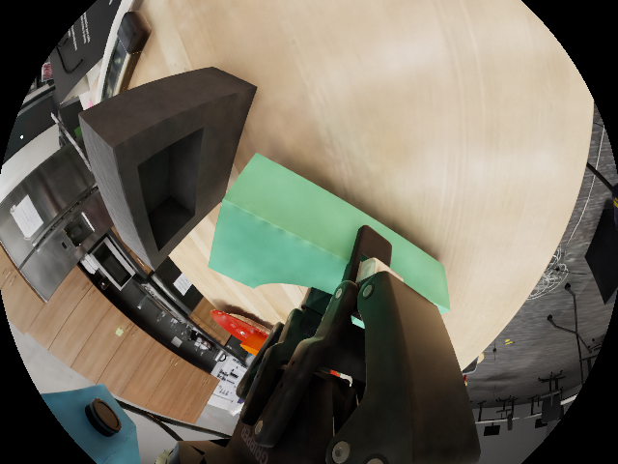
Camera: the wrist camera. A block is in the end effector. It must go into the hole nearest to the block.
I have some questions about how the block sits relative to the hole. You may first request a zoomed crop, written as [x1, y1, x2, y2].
[70, 0, 440, 370]
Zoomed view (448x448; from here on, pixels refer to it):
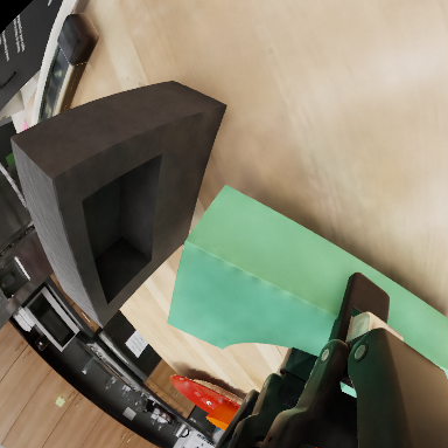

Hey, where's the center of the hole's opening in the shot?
x=126, y=239

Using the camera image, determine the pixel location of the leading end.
x=188, y=263

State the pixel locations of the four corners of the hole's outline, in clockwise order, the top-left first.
x=81, y=200, x=162, y=153, x=151, y=259, x=107, y=305

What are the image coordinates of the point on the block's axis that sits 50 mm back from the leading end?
x=279, y=307

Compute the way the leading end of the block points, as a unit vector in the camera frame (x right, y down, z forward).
[-0.86, -0.44, -0.26]

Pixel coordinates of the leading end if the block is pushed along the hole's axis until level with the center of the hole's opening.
x=140, y=227

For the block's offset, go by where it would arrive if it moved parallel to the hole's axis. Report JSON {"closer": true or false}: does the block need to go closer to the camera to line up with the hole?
{"closer": true}

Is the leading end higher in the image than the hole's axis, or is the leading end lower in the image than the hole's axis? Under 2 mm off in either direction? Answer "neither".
Higher

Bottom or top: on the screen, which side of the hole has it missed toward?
top

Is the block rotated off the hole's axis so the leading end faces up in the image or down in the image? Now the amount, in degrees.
Down, 8.8 deg

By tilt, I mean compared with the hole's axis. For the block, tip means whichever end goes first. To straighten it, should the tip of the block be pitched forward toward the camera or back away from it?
The tip should be pitched back away from the camera.
